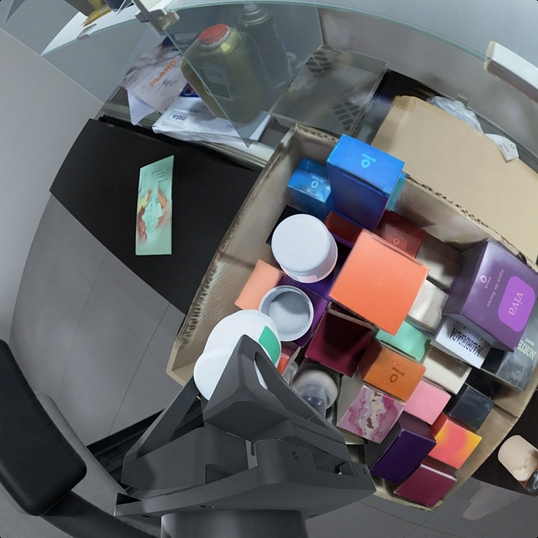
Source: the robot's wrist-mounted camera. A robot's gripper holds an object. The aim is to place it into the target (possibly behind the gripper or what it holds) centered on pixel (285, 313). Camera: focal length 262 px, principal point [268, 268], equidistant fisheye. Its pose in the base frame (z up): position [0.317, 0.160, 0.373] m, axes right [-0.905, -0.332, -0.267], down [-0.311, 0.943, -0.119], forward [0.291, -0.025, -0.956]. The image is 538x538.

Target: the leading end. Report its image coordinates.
[250, 334]
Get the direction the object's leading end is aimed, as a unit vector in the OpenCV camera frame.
[0.13, -0.18, 0.97]
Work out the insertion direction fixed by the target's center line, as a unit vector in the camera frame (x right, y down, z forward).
[0.27, 0.12, 0.96]
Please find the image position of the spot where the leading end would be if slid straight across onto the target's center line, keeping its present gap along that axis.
[275, 315]
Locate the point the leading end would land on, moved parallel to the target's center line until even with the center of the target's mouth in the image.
[263, 330]
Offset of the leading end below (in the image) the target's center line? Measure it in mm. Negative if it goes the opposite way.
16.5
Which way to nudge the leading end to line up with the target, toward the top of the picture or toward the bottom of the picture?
up
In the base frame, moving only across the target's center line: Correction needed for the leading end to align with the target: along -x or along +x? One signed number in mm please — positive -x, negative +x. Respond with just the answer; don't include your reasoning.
14.5
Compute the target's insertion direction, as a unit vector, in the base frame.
[0.00, 0.00, -1.00]
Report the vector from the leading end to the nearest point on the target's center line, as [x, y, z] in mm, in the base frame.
[-14.5, -22.9, 0.0]
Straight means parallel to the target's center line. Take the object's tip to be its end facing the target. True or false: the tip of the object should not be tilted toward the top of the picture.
True
